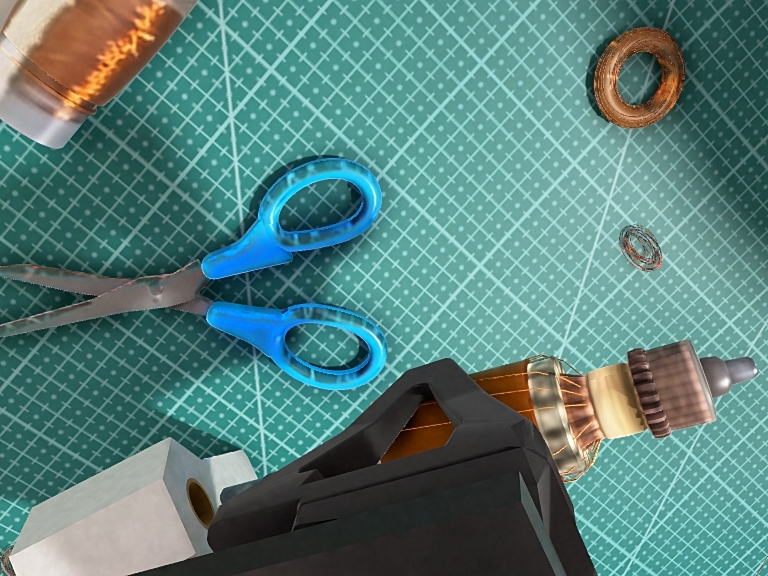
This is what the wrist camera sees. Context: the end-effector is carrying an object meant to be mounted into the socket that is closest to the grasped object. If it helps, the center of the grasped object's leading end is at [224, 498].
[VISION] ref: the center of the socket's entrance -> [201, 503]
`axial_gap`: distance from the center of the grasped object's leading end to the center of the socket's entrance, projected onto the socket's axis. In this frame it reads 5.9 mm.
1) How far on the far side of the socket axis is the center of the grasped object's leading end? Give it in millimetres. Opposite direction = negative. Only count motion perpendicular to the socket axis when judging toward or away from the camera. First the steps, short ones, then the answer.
Leading end at [224, 498], socket at [201, 503]
Gap along the axis ≈ 5.9 mm
Pushed straight in, it lands at [207, 507]
Its miss has a component of 4.1 px away from the camera
Scale that way ≈ 1.19 px/mm
Offset = 4.1 / 1.19 = 3.4 mm
Answer: 3.4
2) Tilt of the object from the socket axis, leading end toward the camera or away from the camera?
Away
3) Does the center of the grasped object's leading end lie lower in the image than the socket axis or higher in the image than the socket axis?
Lower
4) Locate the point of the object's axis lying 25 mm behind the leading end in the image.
[294, 481]
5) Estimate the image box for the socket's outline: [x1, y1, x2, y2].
[188, 482, 213, 526]
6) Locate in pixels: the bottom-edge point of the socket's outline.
[211, 525]
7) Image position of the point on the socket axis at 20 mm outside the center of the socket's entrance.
[260, 473]
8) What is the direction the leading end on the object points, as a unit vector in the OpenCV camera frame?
[-0.89, 0.30, 0.33]
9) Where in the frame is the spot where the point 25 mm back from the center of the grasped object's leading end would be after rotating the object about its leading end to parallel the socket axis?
[297, 461]
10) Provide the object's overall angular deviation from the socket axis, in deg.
21
